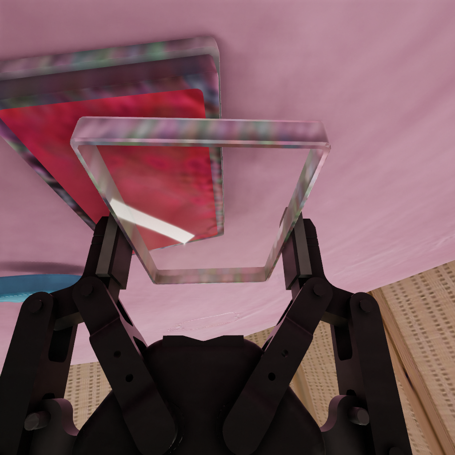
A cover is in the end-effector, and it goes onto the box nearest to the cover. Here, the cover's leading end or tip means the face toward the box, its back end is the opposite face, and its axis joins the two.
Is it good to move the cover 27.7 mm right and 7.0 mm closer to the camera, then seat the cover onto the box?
No. That move goes the wrong way. Tilt the cover's back end 10.6° right, pivoting on its leading end. Twist it 2.9° counterclockwise, as seen from its back end. Shift the cover 27.7 mm left and 7.0 mm closer to the camera. Then guide it straight on.
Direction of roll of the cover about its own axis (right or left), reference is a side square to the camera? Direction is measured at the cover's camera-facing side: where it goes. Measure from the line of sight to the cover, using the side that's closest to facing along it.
left
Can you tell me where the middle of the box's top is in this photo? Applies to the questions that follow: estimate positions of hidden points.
(150, 198)
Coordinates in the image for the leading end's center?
(208, 223)
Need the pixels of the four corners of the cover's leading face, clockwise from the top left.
(74, 115), (327, 120), (267, 271), (154, 270)
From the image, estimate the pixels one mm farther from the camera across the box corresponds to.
1.2
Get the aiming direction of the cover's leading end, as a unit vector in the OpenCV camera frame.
[-0.01, -0.86, 0.51]
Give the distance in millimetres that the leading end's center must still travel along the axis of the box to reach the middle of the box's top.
14.7 mm
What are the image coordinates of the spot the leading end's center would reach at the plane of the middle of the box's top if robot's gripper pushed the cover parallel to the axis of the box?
(204, 200)
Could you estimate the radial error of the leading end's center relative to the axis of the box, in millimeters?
28.6
